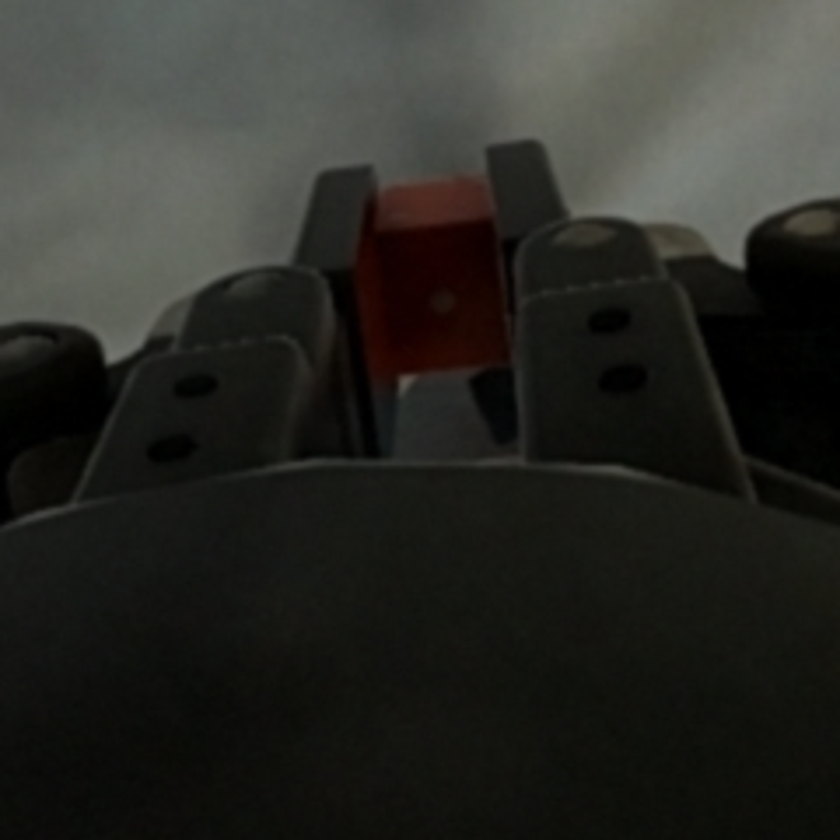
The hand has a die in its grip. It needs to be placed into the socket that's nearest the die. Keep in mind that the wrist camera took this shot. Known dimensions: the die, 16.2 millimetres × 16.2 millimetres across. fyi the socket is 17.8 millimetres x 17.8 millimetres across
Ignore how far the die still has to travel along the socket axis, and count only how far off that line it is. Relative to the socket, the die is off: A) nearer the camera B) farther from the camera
A
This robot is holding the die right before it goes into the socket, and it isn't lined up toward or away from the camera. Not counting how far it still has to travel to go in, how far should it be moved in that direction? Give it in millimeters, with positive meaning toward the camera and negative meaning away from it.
-1.8 mm
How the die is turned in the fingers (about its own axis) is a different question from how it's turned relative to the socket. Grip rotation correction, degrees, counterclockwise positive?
+7°
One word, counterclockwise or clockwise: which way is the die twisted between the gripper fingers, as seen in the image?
clockwise
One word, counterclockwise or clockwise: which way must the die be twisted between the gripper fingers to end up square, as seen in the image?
counterclockwise
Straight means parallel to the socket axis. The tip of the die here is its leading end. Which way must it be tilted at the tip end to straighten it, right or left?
right
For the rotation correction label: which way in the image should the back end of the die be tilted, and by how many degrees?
Left, 15°
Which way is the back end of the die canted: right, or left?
It's canted right.
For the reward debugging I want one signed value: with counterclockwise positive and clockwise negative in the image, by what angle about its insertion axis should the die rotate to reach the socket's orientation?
17°
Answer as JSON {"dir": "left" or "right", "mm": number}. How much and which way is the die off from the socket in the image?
{"dir": "left", "mm": 7.3}
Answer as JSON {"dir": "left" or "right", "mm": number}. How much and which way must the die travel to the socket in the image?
{"dir": "right", "mm": 7.3}
